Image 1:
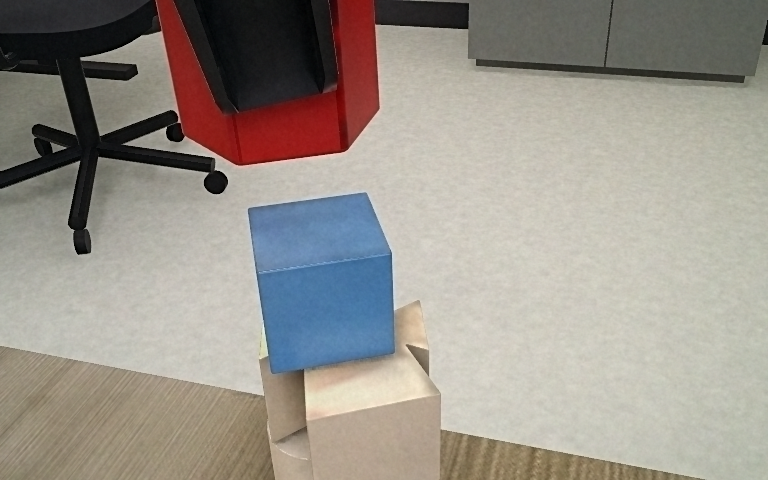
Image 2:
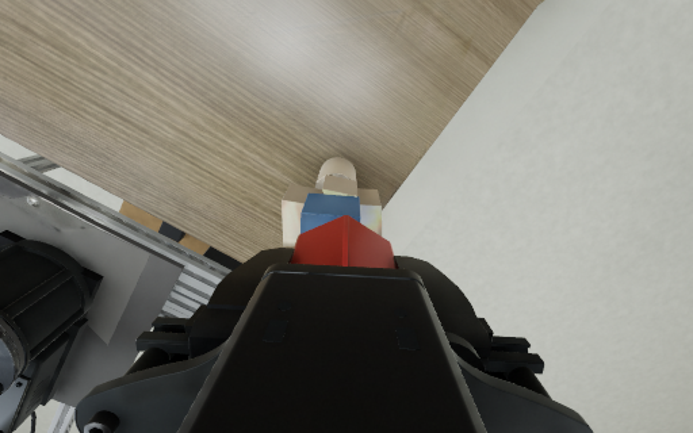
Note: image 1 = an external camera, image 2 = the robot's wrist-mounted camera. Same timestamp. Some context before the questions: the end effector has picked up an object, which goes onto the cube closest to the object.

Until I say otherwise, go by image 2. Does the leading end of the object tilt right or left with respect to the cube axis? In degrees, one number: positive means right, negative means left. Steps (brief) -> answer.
Leading end at [342, 261]
10 mm back along its center line: [342, 274]
If it were straight, that would be at [342, 274]
The difference has a component of 0.1 px right
At about 2.45 px/mm, that's 0.1 / 2.45 = 0.0 mm
Its rear end leans asin(0.0 / 10) = 0° that way
=> 0

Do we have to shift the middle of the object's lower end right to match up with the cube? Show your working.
Leading end at [342, 261], cube at [329, 242]
Gap along the axis ≈ 24.5 mm
Pushed straight on, it lands at [343, 235]
Its miss has a component of 13.9 px right
Scale that way ≈ 1.96 px/mm
Offset = 13.9 / 1.96 = 7.1 mm
=> No

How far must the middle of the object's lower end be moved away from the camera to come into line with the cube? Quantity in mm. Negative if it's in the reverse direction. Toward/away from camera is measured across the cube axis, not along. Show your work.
Image 2: leading end at [342, 261], cube at [329, 242]
Image 1: leading end at [283, 123], cube at [315, 228]
Let g be the gap along the axis, d the offset away from image 2's camera, and s the offset to the right in image 2
s ≈ 7.1 mm
In image 2 it looks 7.6 mm out along the axis: 0.48 g + 0.88 d - 0.04 s = 7.6
In image 1 it looks 24.5 mm out along the axis: 0.86 g + 0.04 d + 0.51 s = 24.5
Solving: g = 24.5 mm, d = -4.4 mm
=> 4.4

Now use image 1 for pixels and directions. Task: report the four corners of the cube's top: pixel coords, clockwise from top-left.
[246, 207], [367, 190], [393, 252], [255, 273]

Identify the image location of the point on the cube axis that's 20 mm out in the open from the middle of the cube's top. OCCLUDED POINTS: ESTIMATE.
[308, 152]

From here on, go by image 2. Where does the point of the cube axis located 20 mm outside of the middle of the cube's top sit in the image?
[326, 263]

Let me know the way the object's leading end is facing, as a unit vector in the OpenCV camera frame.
[0.01, -0.39, 0.92]

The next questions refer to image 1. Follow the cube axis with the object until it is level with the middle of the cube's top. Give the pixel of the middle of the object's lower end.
[294, 216]
